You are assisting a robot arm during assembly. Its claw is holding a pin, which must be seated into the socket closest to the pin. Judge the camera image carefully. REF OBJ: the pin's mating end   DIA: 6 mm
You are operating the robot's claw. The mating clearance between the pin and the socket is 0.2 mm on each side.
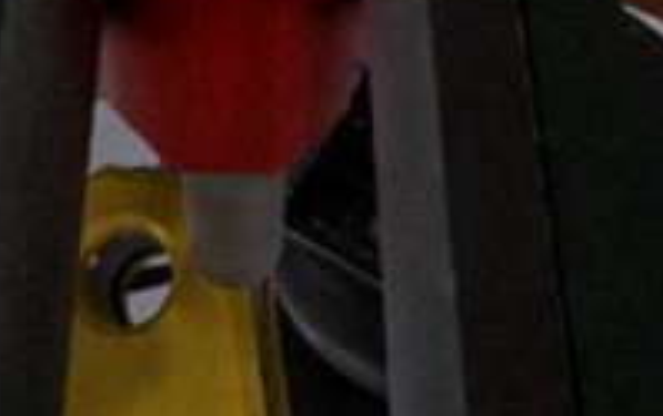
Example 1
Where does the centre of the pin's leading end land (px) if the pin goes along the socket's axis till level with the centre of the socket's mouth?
(241, 263)

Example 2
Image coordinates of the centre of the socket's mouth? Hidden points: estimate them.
(123, 274)

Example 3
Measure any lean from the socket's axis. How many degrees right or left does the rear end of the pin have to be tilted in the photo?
8° left.

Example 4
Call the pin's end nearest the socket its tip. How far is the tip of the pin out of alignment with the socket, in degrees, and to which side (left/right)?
8 degrees, left

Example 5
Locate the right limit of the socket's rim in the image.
(171, 273)

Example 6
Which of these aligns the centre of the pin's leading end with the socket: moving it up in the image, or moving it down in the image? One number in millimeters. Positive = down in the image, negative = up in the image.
0.6

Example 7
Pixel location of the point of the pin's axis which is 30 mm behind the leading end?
(229, 25)

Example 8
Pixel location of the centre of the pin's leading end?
(235, 257)

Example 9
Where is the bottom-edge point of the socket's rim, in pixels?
(120, 326)

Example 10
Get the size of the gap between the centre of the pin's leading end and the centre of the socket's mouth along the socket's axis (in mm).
2.7 mm

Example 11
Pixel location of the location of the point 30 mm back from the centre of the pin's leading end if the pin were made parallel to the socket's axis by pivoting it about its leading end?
(137, 157)

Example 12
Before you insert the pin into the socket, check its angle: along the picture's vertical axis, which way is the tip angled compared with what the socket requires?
Down

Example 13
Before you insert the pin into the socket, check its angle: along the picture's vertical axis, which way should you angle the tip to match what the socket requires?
Up
